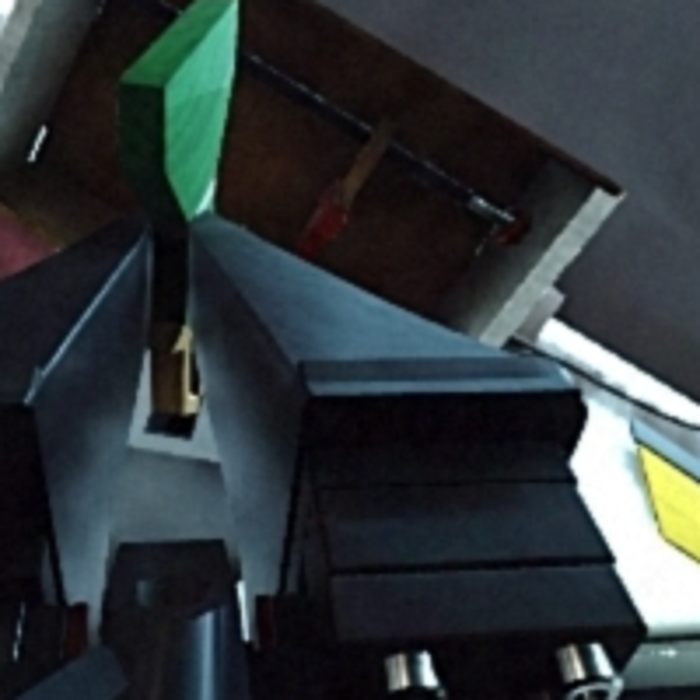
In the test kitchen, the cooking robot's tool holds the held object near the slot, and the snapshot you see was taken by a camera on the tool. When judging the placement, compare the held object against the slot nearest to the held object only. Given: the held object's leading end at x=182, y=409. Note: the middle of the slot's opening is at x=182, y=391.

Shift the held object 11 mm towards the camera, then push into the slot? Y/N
No. That move goes the wrong way. Twist the held object 2 degrees counterclockwise, as seen from its tail end. Move the held object 11 mm away from the camera. Then push it straight in.
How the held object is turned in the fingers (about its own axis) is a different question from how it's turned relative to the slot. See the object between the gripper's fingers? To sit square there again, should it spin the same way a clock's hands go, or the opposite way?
It should spin the opposite way to a clock's hands, by 17°.
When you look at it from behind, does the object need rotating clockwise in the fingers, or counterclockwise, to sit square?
counterclockwise
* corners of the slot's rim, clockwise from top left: x=175, y=353, x=213, y=360, x=189, y=435, x=147, y=427
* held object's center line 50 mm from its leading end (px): x=184, y=222
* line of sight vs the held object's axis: 42 degrees
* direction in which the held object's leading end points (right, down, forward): [-0.05, 0.81, 0.58]
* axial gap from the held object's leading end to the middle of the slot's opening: 6 mm
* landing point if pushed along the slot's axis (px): x=182, y=427
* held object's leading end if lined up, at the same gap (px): x=182, y=374
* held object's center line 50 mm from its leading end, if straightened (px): x=183, y=220
